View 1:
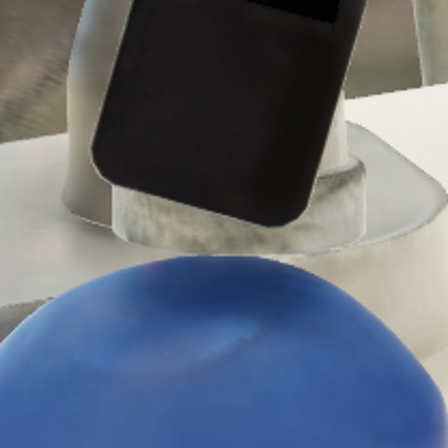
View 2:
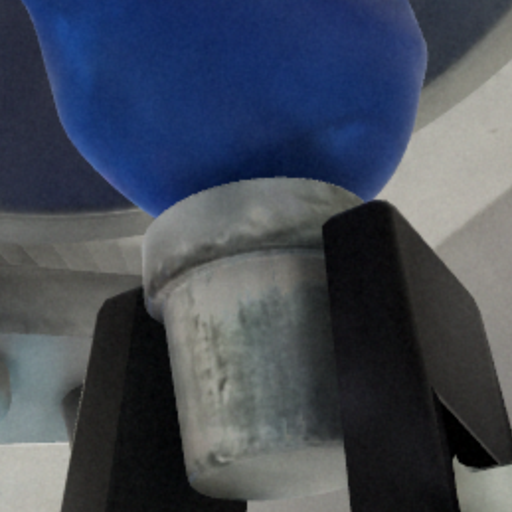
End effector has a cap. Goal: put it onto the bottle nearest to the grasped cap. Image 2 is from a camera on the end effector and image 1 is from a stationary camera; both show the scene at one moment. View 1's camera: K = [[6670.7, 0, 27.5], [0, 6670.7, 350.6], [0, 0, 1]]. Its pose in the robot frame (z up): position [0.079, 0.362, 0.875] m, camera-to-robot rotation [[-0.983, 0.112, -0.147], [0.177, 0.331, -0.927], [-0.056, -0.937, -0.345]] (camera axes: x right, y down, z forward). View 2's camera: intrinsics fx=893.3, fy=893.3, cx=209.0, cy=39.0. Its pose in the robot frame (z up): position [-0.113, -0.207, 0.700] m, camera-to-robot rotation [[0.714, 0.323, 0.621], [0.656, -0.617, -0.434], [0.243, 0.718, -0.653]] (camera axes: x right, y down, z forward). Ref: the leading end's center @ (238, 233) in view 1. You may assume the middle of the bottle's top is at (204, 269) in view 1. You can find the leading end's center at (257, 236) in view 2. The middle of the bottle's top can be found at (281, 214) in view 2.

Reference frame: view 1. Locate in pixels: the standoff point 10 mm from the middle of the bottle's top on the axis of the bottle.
(199, 175)
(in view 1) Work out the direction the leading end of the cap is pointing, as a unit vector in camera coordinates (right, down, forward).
[0.00, 0.98, 0.20]
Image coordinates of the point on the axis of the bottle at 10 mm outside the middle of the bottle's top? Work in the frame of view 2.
(309, 294)
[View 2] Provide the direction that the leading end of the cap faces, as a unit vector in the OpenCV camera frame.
[-0.09, -0.76, 0.64]
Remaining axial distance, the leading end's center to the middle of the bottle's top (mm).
3.0 mm
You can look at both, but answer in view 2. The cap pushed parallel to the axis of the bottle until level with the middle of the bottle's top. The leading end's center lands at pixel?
(250, 213)
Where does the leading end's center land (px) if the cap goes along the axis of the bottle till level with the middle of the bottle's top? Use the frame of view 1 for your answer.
(240, 261)
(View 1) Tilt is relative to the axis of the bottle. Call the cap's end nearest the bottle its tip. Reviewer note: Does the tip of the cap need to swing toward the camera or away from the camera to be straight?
The tip needs to swing 9° away from the camera.
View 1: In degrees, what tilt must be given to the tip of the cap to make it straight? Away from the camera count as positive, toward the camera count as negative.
+9°
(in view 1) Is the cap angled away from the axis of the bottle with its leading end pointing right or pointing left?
left
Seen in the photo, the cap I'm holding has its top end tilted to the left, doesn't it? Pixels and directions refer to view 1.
No
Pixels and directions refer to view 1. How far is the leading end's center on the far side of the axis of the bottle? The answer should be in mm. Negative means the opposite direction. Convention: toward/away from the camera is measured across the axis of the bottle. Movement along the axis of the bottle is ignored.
2.0
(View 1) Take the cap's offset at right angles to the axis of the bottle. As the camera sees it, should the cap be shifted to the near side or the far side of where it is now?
the near side
